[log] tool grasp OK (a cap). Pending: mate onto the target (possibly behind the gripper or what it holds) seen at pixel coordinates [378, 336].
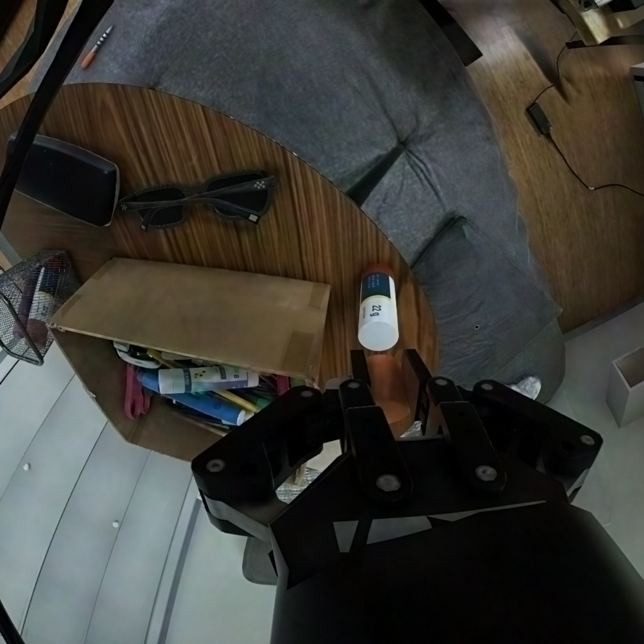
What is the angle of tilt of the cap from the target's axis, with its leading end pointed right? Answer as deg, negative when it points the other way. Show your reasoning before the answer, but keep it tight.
Leading end at [378, 369]
20 mm back along its center line: [381, 398]
If it were straight, that would be at [377, 397]
The difference has a component of 4.1 px right
At about 1.86 px/mm, that's 4.1 / 1.86 = 2.2 mm
Its tail end leans asin(2.2 / 20) = 6° that way, so its leading end points left
Answer: -6
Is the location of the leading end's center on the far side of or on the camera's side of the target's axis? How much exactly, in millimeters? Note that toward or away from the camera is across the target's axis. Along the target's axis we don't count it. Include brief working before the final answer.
Leading end at [378, 369], target at [378, 336]
Gap along the axis ≈ 33.0 mm
Pushed straight on, it lands at [378, 331]
Its miss has a component of 5.0 px towards the camera
Scale that way ≈ 1.13 px/mm
Offset = 5.0 / 1.13 = 4.4 mm
Answer: 4.4 mm to the camera's side
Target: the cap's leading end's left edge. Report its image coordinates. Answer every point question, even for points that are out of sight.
[354, 371]
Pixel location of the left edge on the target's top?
[357, 336]
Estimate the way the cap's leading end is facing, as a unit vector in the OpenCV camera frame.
[0.01, -0.68, 0.73]
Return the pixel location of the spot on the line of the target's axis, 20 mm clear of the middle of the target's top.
[378, 358]
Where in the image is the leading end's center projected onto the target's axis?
[377, 374]
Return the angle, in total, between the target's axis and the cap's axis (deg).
7
